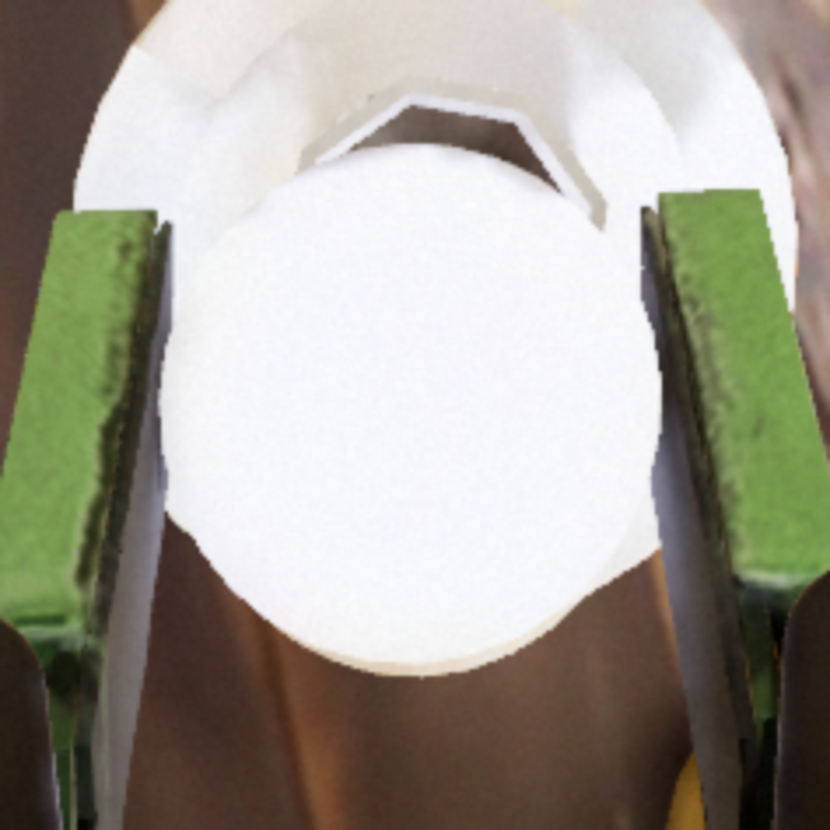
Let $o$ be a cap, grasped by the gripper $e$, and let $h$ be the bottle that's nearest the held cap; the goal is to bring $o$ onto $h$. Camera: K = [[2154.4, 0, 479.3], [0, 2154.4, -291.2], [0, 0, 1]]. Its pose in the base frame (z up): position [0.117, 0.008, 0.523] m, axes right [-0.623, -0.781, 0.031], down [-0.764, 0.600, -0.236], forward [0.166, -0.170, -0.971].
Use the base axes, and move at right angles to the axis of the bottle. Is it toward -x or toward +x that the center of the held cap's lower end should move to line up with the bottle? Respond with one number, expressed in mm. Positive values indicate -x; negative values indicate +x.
-9.2
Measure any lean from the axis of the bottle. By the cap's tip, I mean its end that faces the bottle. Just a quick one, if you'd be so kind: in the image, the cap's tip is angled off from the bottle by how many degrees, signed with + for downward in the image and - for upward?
+13°
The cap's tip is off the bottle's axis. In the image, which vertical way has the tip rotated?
Down
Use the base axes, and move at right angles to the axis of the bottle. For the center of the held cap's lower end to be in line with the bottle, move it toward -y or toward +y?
-y
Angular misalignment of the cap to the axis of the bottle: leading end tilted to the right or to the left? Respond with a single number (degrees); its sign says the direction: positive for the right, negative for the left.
2
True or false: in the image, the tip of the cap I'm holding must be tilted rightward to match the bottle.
False
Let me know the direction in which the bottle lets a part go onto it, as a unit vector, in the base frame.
[0.00, 0.00, -1.00]
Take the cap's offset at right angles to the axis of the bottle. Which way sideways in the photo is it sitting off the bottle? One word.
left
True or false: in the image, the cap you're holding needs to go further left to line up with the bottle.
False
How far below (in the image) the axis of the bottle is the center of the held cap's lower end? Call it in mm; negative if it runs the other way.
13.4
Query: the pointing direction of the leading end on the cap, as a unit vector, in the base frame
[-0.19, 0.12, -0.97]
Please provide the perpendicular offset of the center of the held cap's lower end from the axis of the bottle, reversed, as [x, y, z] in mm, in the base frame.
[9.2, -9.9, 0.0]
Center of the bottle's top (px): (442, 242)
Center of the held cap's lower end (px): (417, 430)
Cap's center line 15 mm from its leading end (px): (411, 398)
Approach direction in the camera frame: [-0.03, 0.24, 0.97]
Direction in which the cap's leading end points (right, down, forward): [0.00, 0.45, 0.90]
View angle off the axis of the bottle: 1°
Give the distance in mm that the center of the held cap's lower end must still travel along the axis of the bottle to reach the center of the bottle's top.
Can't tell exactly from nearly end-on: roughly 3 to 22 mm. A look from the side would settle it.
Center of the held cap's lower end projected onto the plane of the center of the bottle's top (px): (416, 414)
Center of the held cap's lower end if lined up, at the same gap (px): (445, 243)
